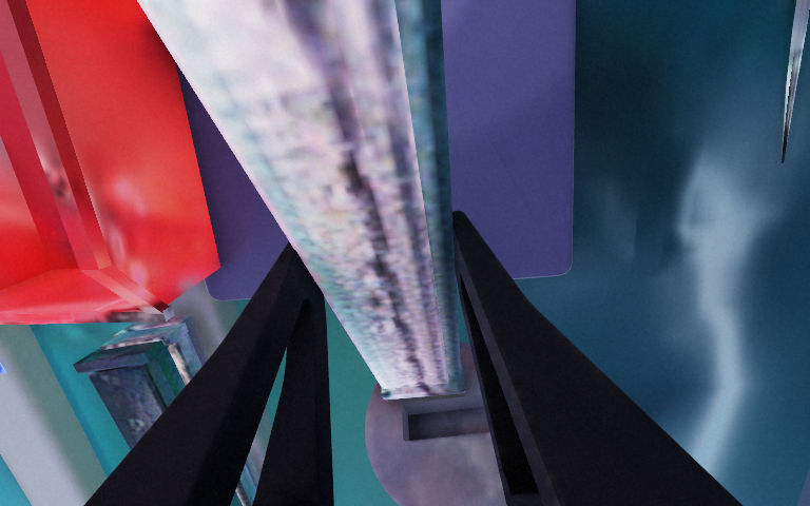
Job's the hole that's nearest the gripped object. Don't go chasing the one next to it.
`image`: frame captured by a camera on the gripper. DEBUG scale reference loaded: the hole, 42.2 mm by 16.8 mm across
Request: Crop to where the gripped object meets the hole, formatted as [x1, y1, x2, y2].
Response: [220, 116, 610, 506]
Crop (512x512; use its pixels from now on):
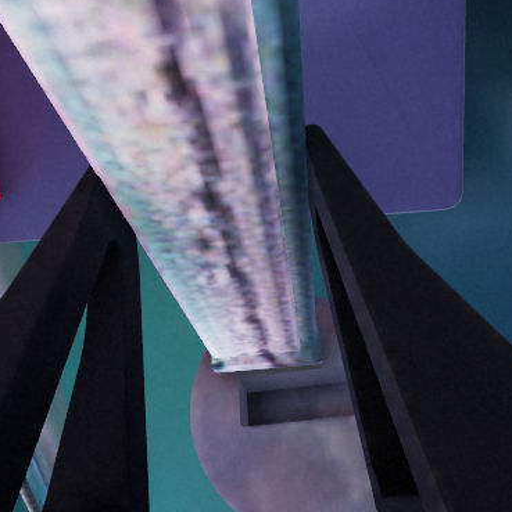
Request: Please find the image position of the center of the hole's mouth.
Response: (296, 395)
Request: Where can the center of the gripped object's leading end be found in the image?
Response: (266, 349)
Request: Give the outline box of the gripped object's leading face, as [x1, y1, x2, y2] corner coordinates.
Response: [214, 325, 322, 373]
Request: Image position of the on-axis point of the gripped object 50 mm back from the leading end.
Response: (247, 291)
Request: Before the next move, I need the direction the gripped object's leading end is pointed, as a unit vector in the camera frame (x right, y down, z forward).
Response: [0.15, 0.63, 0.76]
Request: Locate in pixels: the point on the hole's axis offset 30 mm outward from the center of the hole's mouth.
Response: (288, 366)
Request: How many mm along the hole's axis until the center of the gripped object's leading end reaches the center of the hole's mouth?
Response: 7.4 mm
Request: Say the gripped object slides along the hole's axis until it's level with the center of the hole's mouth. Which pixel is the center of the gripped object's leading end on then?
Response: (269, 356)
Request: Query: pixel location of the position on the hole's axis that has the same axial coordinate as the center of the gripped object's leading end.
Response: (294, 389)
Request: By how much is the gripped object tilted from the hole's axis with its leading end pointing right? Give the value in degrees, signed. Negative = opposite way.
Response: -1
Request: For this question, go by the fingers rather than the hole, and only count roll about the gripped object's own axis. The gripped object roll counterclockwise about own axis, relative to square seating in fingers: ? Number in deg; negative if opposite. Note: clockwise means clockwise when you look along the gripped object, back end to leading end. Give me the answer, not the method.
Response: -2
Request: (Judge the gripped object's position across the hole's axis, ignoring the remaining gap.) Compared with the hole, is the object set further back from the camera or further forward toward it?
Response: Further back
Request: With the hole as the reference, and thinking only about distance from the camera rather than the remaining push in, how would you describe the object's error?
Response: Further from the camera than the target
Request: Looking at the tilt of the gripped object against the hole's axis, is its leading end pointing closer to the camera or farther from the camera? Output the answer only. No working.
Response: farther
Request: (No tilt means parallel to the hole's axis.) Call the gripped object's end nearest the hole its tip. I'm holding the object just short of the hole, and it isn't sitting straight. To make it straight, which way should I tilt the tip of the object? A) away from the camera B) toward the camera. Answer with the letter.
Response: B
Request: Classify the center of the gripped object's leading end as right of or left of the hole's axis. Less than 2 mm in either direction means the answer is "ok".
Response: left
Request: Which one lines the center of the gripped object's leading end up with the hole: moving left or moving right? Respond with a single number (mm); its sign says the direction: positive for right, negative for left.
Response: 5.1
